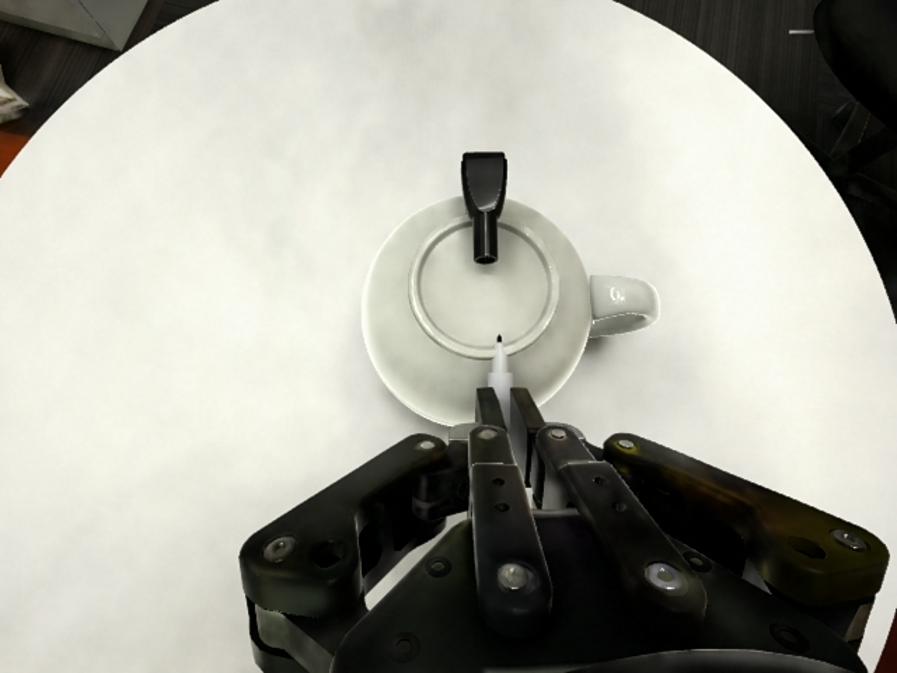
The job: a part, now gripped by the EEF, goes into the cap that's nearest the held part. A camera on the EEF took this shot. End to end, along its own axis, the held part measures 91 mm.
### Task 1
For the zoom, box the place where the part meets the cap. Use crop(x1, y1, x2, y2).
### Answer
crop(400, 180, 630, 410)
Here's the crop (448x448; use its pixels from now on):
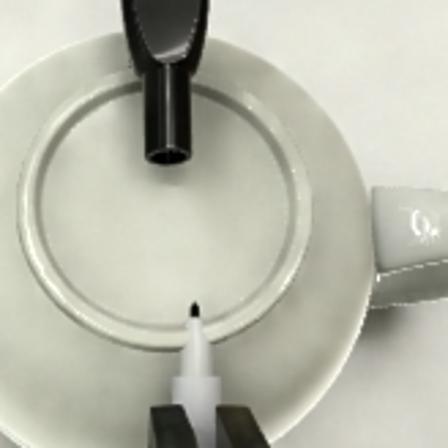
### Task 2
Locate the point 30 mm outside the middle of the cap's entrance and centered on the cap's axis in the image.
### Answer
(171, 298)
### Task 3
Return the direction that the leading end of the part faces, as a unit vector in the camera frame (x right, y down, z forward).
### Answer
[0.00, -1.00, 0.10]
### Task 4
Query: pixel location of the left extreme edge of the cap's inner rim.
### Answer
(150, 158)
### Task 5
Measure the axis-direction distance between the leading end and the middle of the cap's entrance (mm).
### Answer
28.9
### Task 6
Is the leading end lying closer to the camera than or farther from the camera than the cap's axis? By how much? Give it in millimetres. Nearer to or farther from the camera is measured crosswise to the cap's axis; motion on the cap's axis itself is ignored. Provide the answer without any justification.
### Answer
7.4 mm farther
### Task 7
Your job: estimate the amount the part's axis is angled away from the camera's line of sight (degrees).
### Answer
84
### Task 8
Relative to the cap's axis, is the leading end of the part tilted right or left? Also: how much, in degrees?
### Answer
1 deg right
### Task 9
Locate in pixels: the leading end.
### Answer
(194, 299)
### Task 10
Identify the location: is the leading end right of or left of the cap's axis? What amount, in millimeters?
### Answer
4.6 mm right
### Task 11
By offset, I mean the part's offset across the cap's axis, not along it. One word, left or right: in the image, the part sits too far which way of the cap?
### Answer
right
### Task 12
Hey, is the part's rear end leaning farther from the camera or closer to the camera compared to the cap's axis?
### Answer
Farther
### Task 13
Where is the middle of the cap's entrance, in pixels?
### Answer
(168, 157)
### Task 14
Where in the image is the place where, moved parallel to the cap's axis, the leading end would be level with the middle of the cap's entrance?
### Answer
(190, 169)
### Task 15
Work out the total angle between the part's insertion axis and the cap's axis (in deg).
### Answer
6
